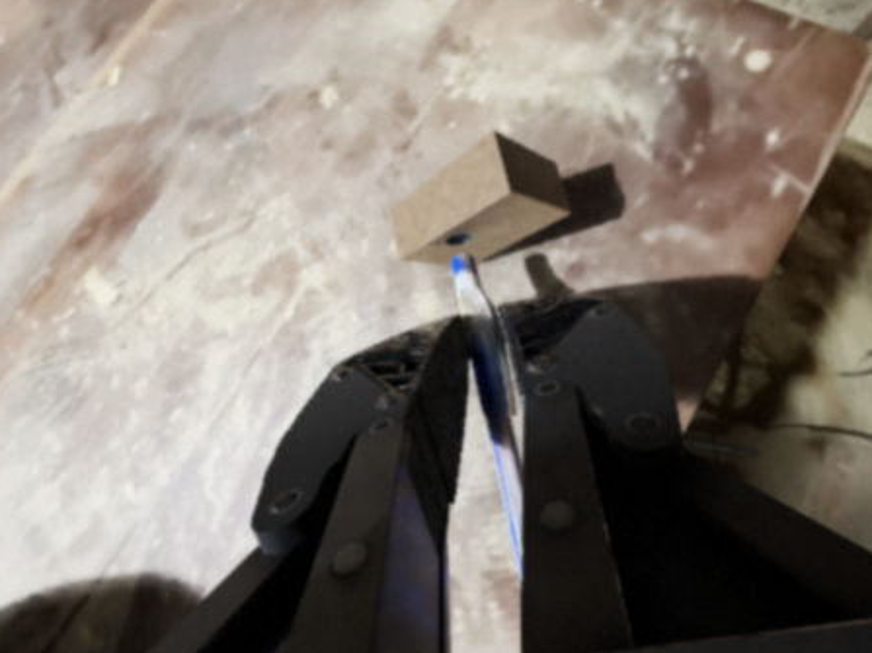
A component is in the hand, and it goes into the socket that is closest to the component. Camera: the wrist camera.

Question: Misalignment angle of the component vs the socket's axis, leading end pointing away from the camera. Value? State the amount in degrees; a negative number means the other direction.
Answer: 11

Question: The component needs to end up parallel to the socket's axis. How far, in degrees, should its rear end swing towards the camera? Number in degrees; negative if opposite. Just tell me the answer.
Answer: -11
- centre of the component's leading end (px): [462, 256]
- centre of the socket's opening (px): [458, 239]
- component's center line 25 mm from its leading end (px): [475, 315]
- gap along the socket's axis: 6.1 mm
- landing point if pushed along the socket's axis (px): [458, 241]
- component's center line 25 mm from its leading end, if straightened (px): [476, 318]
